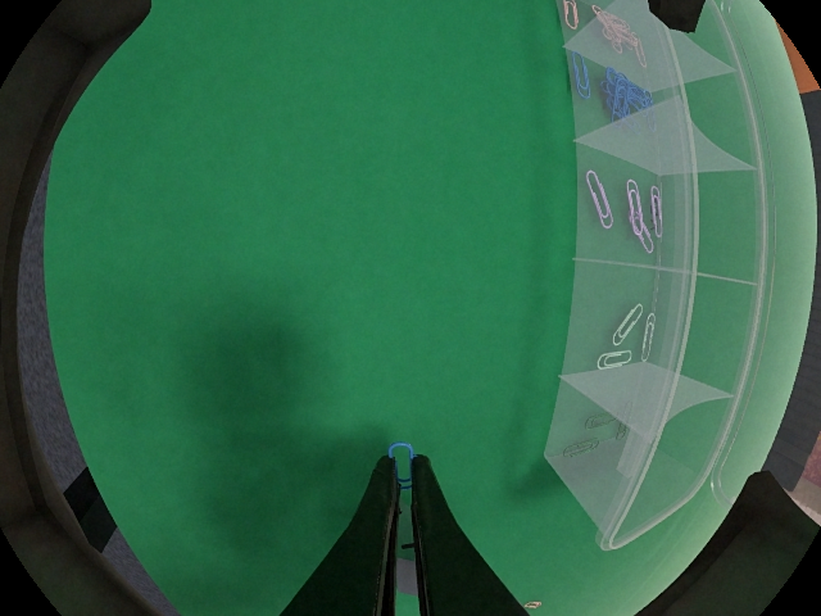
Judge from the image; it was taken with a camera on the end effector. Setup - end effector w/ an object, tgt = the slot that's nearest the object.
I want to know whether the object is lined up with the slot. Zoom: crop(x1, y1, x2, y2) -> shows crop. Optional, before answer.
crop(300, 400, 500, 600)
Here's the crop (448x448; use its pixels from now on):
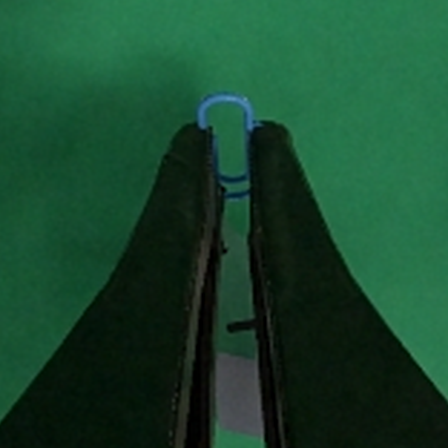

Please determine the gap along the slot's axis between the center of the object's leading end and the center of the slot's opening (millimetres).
28

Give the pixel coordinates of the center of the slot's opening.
[254, 323]

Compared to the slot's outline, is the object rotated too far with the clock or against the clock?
with

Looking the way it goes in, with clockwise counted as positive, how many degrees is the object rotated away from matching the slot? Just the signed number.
+12

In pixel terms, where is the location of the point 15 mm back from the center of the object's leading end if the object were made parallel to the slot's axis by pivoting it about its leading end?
[232, 124]

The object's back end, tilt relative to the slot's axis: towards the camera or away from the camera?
Towards

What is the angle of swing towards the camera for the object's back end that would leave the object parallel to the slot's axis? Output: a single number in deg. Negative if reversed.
-19

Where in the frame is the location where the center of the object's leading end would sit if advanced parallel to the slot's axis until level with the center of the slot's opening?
[236, 304]

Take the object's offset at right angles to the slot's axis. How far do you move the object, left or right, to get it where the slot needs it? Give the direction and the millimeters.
3 mm right

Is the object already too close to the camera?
No

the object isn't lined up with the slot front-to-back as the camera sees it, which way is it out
back, away from the camera

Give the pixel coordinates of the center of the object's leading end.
[233, 197]
